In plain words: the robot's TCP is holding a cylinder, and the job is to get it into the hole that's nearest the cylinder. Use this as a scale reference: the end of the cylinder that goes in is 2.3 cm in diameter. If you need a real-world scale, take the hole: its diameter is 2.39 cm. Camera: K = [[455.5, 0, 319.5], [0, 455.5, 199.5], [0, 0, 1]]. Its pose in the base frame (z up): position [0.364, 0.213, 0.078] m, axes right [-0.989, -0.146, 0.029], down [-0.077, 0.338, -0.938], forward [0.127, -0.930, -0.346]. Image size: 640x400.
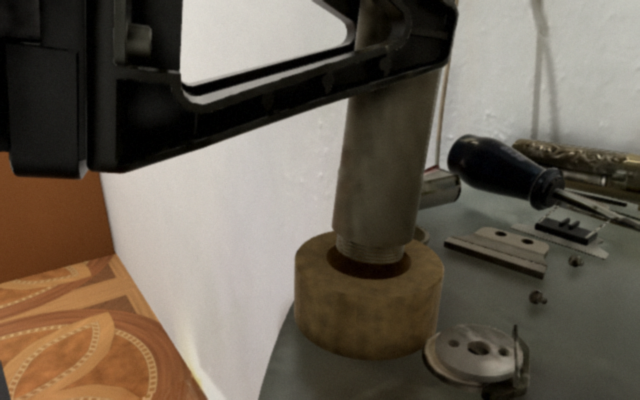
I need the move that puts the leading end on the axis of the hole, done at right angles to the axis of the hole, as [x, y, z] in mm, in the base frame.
[0.0, 1.9, 0.0]

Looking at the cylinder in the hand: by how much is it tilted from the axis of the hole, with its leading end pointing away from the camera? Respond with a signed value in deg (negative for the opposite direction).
-4.7

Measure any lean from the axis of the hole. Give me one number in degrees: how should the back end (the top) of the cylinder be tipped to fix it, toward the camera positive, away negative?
+4.7°

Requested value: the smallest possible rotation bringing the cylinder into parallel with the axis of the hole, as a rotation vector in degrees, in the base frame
[-5, 4, 0]

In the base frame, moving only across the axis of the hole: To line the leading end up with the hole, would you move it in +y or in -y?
+y

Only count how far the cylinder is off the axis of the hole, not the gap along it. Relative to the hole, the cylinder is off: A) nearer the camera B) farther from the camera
B

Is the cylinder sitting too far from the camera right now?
Yes

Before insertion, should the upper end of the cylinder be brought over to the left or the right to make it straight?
left

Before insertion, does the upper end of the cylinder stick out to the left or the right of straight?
right
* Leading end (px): [369, 250]
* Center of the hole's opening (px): [368, 258]
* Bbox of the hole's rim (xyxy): [326, 239, 411, 279]
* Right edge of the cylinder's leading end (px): [402, 256]
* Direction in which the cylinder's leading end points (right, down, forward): [-0.11, 0.95, 0.28]
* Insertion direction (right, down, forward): [-0.03, 0.94, 0.35]
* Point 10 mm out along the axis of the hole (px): [370, 225]
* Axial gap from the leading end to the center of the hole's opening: 1.3 mm
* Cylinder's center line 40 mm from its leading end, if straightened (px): [379, 109]
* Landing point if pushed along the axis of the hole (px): [368, 254]
